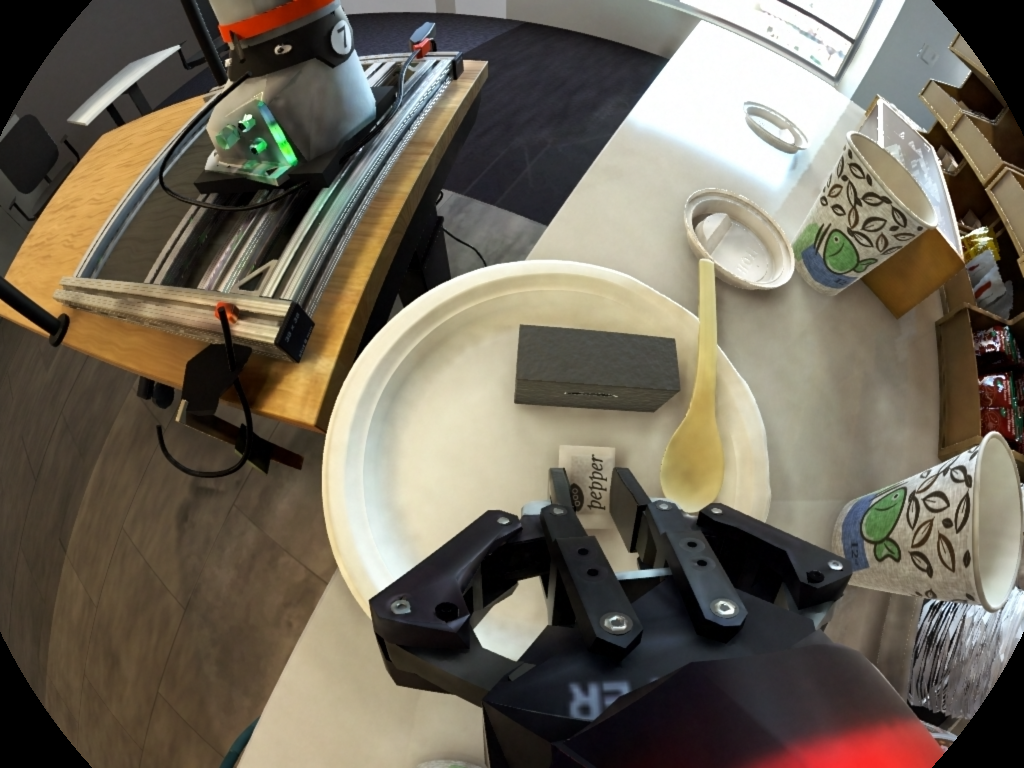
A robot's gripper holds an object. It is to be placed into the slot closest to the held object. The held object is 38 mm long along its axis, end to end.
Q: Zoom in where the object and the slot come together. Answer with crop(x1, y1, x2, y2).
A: crop(480, 350, 700, 570)
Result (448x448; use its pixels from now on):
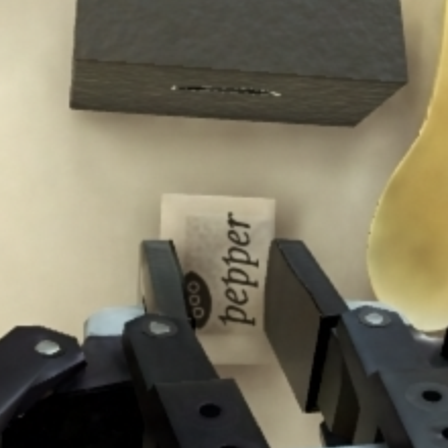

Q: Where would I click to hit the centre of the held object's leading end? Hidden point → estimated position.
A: (219, 196)

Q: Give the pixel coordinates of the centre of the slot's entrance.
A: (219, 89)

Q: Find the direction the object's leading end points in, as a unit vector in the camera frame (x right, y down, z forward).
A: [0.07, -0.95, 0.30]

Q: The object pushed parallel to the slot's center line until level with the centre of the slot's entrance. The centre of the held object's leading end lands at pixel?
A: (220, 98)

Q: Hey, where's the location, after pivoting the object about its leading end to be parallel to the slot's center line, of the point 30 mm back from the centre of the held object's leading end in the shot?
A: (216, 328)

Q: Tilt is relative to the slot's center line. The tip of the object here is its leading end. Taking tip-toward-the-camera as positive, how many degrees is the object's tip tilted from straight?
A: 3 degrees

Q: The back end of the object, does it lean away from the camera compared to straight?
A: Yes

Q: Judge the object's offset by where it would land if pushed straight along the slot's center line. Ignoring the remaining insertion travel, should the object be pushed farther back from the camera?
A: No.

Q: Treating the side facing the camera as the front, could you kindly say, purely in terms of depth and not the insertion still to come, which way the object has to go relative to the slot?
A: Toward the front

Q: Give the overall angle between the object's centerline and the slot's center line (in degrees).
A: 3 deg
